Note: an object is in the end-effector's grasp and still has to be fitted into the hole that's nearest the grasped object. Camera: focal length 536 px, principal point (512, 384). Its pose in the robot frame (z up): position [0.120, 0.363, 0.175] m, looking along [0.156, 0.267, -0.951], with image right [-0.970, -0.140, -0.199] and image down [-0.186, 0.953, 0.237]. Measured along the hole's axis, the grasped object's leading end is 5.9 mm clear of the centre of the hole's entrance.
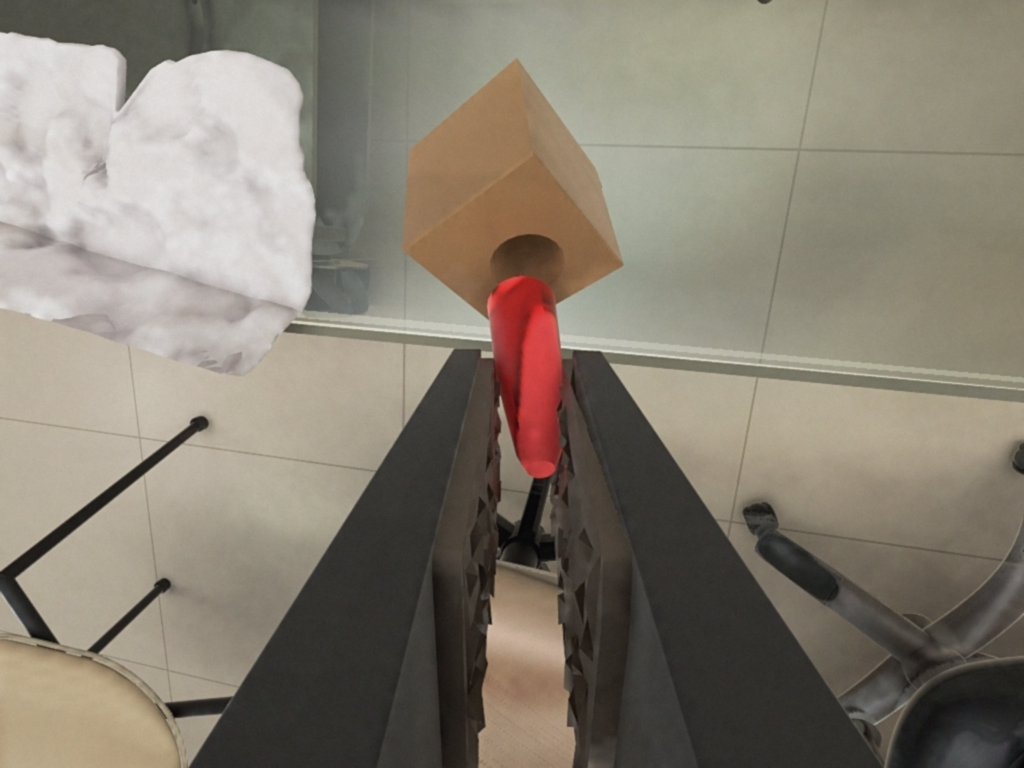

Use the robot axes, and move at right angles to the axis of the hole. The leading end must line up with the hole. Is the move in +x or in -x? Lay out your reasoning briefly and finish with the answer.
Move right ≈ 1.7 mm, along [-0.95, -0.27, -0.18]
Move away from the camera ≈ -3.0 mm, along [-0.09, 0.76, -0.65]
x: 1.7 × -0.95 + -3.0 × -0.09 = -1.3 mm
=> -x
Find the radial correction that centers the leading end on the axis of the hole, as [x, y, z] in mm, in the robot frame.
[-1.3, -2.8, 1.6]
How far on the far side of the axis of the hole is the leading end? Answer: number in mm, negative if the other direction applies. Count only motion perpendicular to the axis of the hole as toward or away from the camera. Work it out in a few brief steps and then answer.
Leading end at (521, 305), hole at (527, 265)
Gap along the axis ≈ 5.9 mm
Pushed straight in, it lands at (518, 280)
Its miss has a component of 13.9 px away from the camera
Scale that way ≈ 4.57 px/mm
Offset = 13.9 / 4.57 = 3.0 mm
=> 3.0
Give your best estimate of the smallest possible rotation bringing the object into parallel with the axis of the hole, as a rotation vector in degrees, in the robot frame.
[-7, -2, -2]
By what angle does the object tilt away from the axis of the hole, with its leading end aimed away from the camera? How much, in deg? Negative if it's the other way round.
8
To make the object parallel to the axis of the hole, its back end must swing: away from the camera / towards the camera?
away
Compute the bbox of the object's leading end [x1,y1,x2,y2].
[487, 276, 555, 331]
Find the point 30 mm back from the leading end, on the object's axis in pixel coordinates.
(539, 455)
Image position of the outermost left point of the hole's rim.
(489, 270)
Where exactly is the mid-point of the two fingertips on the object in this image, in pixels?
(525, 433)
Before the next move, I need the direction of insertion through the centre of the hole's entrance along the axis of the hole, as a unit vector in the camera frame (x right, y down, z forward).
[-0.07, -0.80, 0.59]
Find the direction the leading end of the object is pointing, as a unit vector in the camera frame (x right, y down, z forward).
[-0.06, -0.72, 0.70]
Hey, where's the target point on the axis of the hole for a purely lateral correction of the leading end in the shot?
(530, 290)
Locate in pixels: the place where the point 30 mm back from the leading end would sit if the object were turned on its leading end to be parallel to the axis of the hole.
(540, 471)
